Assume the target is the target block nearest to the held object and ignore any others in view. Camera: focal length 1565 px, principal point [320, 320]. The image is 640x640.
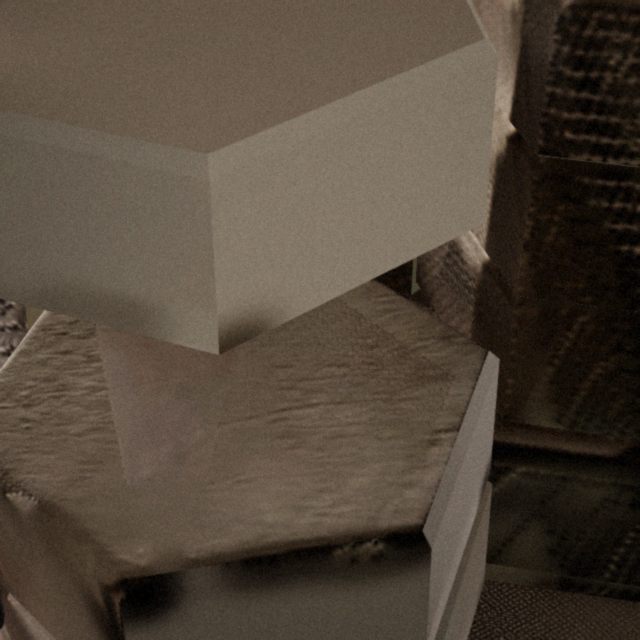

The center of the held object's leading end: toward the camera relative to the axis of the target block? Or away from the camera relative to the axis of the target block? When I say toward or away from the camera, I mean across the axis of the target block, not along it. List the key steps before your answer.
Leading end at [188, 161], target block at [230, 387]
Gap along the axis ≈ 102.1 mm
Pushed straight on, it lands at [202, 373]
Its miss has a component of 15.6 px away from the camera
Scale that way ≈ 1.58 px/mm
Offset = 15.6 / 1.58 = 9.9 mm
=> Away
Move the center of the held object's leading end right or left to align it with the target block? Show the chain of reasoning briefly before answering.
Leading end at [188, 161], target block at [230, 387]
Gap along the axis ≈ 102.1 mm
Pushed straight on, it lands at [202, 373]
Its miss has a component of 26.7 px left
Scale that way ≈ 2.46 px/mm
Offset = 26.7 / 2.46 = 10.9 mm
=> Right
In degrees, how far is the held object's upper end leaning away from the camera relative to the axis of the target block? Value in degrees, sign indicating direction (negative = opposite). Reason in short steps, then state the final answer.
If it were straight, the held object would be seen about 58° from end-on
It's seen about 57° from end-on
Its upper end leans 58 - 57 = 1° toward the camera, so its leading end points away from the camera
=> -1
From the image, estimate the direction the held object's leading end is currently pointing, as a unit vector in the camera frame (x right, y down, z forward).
[0.00, 0.78, 0.63]
